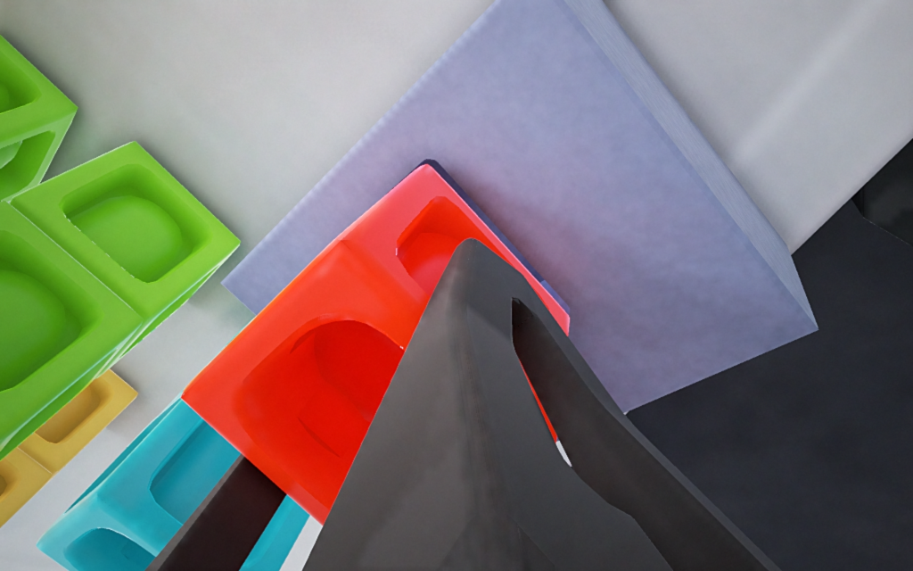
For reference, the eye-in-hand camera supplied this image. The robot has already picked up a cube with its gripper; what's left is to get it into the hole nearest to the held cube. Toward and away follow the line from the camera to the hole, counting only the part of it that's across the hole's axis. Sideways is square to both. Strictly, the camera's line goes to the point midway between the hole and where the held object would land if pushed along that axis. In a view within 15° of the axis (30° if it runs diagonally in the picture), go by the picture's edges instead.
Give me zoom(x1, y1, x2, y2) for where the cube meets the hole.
zoom(160, 0, 680, 520)
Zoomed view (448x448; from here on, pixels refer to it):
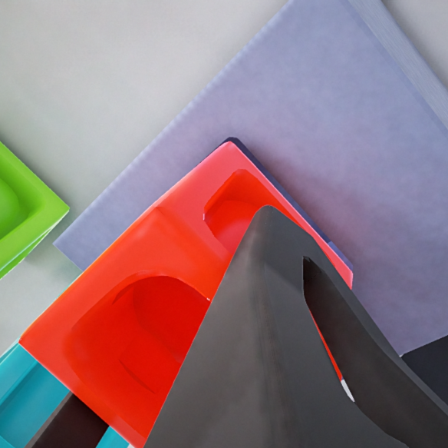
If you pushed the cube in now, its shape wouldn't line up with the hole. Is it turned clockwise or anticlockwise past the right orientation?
It's turned anticlockwise past it.
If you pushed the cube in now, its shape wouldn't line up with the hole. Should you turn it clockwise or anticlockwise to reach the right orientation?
Turn it clockwise.
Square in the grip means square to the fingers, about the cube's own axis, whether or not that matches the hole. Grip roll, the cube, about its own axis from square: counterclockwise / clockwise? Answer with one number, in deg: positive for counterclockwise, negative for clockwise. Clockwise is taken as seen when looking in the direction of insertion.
0.1
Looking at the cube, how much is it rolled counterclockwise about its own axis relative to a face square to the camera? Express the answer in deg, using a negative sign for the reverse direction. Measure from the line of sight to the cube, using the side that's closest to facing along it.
-17.4
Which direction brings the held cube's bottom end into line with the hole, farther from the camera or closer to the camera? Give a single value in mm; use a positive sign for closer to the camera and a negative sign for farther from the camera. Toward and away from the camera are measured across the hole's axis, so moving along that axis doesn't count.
-2.3
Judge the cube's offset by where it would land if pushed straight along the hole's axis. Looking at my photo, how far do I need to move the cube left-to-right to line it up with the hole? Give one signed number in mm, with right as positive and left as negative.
-0.7 mm
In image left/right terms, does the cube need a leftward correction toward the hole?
Yes
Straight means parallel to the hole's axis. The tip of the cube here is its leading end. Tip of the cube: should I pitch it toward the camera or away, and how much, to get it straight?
Toward, 8.4°
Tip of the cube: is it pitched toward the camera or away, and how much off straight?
Away, 8.4°
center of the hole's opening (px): (234, 249)
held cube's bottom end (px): (232, 259)
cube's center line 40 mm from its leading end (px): (175, 354)
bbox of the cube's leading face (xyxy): [118, 136, 356, 358]
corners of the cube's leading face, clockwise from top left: (118, 246), (231, 136), (356, 273), (233, 358)
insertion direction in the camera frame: [0.27, -0.53, 0.80]
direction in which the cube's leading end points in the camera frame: [0.22, -0.42, 0.88]
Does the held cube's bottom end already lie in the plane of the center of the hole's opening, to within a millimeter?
no
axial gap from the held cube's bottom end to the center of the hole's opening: 7.1 mm
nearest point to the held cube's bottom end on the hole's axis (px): (226, 263)
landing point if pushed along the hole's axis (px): (240, 244)
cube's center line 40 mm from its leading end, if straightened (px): (167, 374)
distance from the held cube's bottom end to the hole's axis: 2.4 mm
